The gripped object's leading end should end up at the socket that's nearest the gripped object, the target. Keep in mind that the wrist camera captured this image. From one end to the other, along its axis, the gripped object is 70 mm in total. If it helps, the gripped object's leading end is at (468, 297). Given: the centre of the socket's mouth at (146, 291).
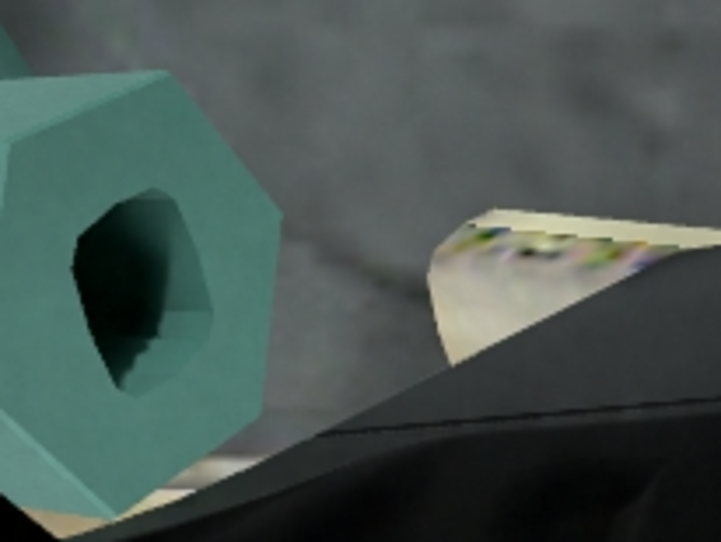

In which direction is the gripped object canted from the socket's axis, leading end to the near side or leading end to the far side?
Far side

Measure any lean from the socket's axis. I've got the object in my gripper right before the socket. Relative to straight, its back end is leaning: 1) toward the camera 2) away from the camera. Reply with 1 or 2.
1

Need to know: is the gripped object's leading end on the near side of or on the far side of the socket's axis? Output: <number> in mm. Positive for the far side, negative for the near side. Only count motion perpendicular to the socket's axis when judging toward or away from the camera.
+7.8

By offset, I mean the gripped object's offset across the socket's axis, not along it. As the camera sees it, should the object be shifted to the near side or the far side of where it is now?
the near side

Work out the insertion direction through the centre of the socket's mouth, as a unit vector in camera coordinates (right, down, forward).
[-0.83, -0.01, 0.56]

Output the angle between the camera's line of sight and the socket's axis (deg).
45 degrees

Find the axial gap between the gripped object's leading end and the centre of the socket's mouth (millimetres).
21.3 mm

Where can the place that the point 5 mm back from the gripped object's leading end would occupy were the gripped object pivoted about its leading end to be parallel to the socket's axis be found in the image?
(534, 299)

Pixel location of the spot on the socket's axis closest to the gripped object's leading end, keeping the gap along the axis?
(397, 302)

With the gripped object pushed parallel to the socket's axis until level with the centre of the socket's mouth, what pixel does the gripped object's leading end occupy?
(223, 287)
